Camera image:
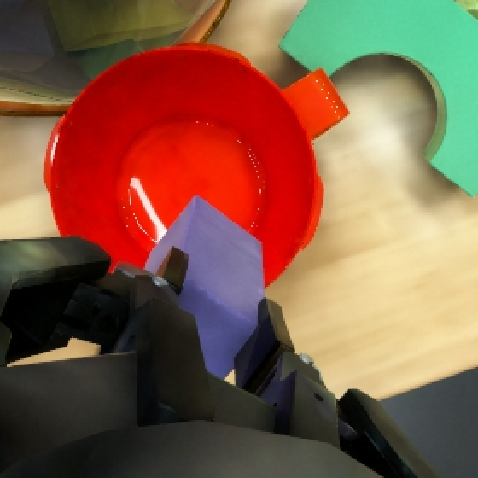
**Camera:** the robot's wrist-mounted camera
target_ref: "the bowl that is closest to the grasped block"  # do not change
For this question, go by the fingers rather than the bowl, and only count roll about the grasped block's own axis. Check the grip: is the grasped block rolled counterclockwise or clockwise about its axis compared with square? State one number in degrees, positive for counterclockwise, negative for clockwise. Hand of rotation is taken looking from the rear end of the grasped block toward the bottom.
-7
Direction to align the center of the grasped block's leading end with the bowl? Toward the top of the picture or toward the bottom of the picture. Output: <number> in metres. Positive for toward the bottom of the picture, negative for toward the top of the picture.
-0.0317
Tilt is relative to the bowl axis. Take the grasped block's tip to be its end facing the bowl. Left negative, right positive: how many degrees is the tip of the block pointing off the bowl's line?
4°
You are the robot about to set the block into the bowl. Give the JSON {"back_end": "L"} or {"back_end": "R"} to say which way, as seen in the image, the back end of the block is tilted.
{"back_end": "L"}
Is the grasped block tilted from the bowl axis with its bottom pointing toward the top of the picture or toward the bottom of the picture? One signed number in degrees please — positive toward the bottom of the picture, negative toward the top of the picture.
-22
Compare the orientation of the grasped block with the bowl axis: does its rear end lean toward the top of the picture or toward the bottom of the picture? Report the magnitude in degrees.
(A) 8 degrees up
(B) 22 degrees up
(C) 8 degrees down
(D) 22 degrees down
D
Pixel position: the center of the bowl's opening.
(184, 182)
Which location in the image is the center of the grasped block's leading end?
(205, 247)
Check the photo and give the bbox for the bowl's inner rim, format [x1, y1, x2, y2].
[51, 49, 314, 312]
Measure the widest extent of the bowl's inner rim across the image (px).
264
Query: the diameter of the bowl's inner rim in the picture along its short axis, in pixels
260
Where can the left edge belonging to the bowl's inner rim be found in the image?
(51, 182)
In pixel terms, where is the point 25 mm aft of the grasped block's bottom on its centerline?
(200, 272)
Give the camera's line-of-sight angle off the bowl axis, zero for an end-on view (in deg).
6
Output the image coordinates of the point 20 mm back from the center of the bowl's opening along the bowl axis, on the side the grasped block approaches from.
(181, 179)
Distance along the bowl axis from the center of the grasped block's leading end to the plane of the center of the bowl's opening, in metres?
Hard to tell when looking along the axis: about 0.0180 to 0.0470 m. A look from the side would help.
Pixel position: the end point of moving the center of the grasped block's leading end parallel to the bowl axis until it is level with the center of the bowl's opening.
(207, 244)
